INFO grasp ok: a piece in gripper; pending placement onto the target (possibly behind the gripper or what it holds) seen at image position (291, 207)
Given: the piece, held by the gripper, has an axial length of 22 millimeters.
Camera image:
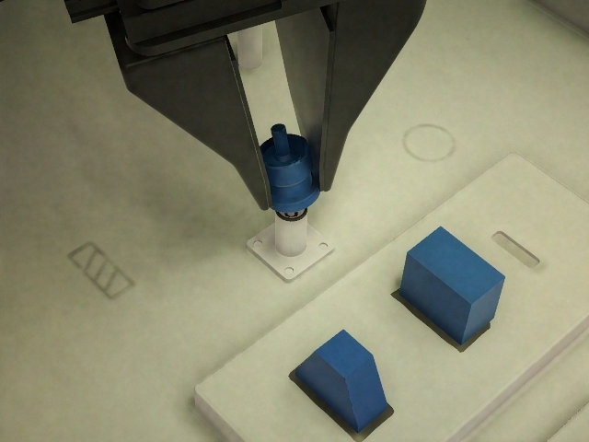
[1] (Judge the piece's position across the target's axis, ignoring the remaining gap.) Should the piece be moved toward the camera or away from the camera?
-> toward the camera
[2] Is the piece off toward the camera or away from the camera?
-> away from the camera
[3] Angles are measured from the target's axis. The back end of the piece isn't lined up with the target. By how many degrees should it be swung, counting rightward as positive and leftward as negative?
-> +10°
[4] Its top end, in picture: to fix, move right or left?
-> right
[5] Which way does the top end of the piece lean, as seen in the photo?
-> Left
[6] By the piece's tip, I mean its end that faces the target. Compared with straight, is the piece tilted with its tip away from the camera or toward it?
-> It's tilted with its tip toward the camera.
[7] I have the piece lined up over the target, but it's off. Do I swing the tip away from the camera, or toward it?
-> Away from the camera.
